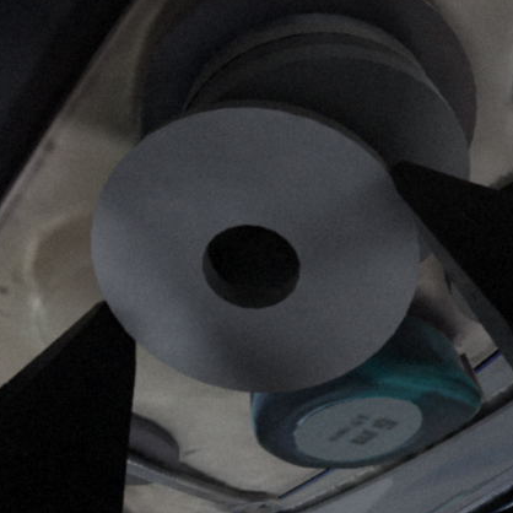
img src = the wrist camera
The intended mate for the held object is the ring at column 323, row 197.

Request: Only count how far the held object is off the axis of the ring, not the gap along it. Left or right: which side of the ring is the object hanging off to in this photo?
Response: left
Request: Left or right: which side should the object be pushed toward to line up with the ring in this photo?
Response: right
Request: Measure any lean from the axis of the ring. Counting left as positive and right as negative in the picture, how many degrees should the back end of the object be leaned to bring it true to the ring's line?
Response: -6°
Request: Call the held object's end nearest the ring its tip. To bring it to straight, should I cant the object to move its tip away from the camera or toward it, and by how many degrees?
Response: Tip toward the camera, 15°
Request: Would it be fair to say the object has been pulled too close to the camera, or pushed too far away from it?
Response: pushed
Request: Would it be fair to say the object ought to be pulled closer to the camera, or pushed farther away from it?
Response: pulled
